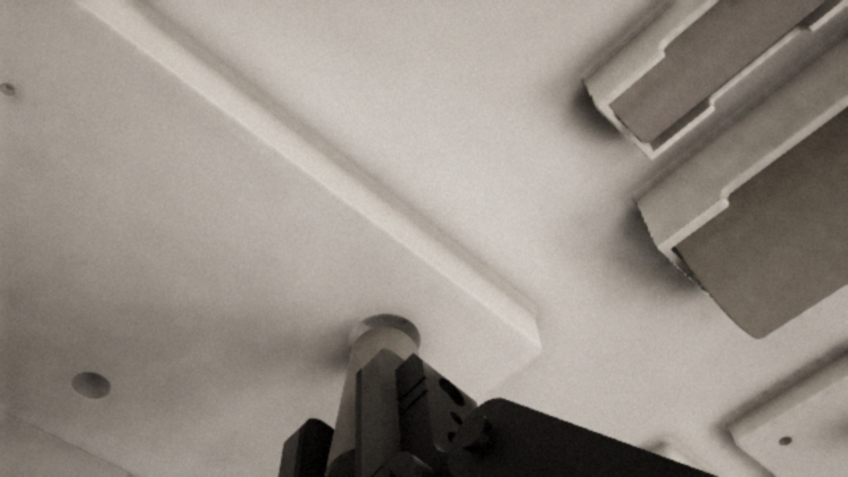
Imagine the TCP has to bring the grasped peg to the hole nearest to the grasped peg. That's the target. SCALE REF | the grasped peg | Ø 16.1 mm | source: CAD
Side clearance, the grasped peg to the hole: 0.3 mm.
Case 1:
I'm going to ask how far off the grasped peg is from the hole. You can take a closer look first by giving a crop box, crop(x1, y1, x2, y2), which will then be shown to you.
crop(300, 270, 440, 410)
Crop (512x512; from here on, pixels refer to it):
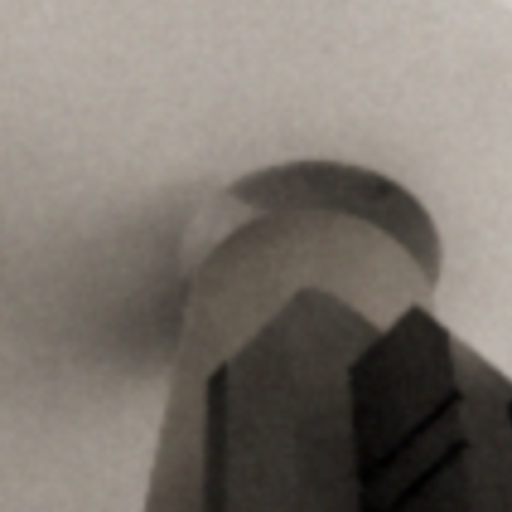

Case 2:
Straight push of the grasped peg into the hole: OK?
No. Tilt the grasped peg's tail end 3.7° right and 16.1° away from the camera, pivoting on its leading end. Then guide it straight in.

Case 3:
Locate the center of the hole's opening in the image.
[311, 261]

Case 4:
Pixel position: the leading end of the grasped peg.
[311, 319]

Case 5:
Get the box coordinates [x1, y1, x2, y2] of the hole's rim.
[182, 163, 439, 353]

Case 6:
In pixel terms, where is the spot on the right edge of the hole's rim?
[440, 259]

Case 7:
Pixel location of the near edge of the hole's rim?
[311, 162]

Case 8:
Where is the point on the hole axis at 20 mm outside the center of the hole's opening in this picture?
[313, 491]

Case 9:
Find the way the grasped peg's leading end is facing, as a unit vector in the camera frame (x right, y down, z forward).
[0.02, -0.34, 0.94]

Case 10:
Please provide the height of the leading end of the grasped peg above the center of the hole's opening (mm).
5.1

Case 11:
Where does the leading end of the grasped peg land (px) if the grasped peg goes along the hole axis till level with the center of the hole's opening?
[311, 265]

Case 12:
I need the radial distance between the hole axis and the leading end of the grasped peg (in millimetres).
0.3
